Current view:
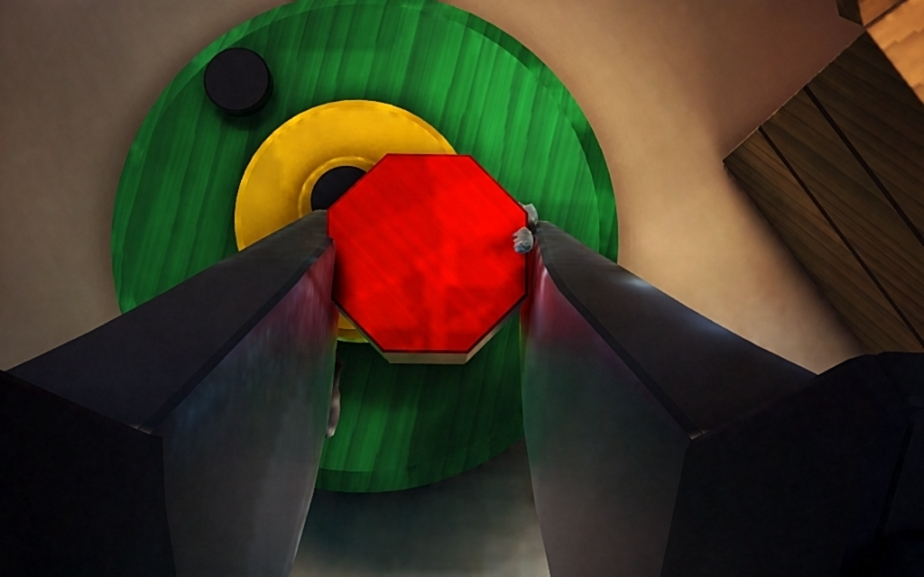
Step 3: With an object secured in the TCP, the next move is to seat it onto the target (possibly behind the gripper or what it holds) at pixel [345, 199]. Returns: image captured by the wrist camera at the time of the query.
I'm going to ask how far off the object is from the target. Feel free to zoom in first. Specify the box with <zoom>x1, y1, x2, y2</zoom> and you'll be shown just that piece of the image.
<zoom>280, 0, 700, 420</zoom>
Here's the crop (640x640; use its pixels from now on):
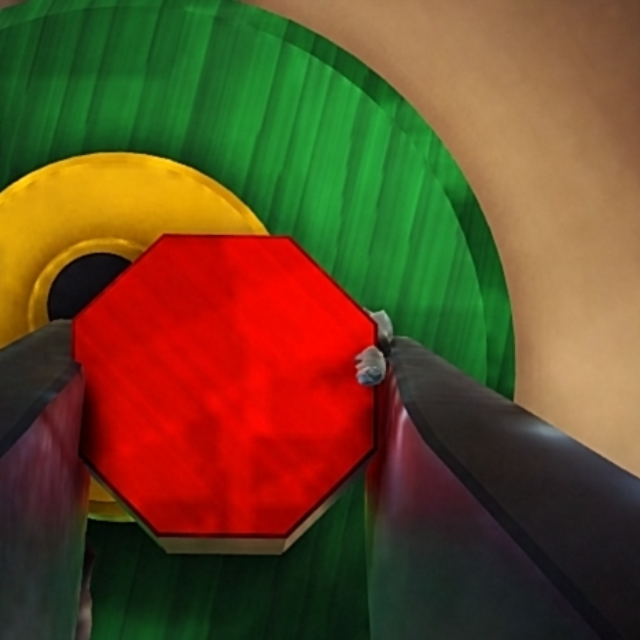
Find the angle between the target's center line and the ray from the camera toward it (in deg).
12
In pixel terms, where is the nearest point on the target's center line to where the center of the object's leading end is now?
x=99, y=302
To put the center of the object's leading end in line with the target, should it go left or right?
left
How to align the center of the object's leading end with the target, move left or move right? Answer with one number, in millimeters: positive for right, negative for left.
-9.4
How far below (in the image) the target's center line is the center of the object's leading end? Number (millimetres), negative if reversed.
+8.6
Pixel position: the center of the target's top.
x=100, y=304
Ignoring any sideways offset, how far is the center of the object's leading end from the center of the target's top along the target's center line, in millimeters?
Can't tell exactly when looking along the axis: probably 0 to 9 mm. A look from the side would settle it.
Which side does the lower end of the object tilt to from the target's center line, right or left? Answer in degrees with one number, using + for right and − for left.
-1
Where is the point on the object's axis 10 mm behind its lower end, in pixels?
x=224, y=395
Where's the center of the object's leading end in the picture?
x=226, y=418
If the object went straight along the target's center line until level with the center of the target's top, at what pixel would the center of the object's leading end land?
x=226, y=419
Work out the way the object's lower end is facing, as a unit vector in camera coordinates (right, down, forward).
[-0.02, 0.14, 0.99]
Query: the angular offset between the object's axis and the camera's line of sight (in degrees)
9
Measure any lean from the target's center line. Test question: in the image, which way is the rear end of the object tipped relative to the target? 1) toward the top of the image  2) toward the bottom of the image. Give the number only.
1
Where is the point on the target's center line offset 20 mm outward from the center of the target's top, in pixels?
x=67, y=245
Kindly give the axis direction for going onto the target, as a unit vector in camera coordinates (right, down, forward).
[-0.01, 0.10, 0.99]
